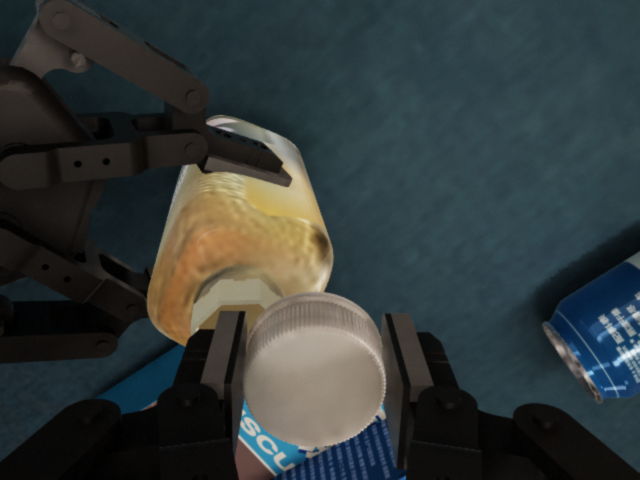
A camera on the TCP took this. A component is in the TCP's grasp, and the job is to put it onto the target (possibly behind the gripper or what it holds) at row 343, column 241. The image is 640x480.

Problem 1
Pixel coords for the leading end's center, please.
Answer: (313, 353)
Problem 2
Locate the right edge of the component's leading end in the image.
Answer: (382, 347)
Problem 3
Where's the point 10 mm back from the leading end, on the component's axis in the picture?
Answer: (314, 373)
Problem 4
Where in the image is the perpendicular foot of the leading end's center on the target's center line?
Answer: (242, 382)
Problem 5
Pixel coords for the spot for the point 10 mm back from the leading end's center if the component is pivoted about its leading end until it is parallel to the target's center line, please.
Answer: (318, 373)
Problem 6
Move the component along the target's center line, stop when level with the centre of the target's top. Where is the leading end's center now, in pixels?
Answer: (306, 317)
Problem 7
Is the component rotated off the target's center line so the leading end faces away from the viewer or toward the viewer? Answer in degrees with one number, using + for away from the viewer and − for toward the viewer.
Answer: 2
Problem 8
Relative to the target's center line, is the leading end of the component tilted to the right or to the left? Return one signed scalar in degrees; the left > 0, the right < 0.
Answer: -5
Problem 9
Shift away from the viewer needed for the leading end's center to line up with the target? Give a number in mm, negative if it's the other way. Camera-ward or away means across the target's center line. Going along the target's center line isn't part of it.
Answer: 6
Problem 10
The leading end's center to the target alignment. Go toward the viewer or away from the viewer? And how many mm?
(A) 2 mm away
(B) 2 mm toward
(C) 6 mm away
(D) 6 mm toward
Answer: C
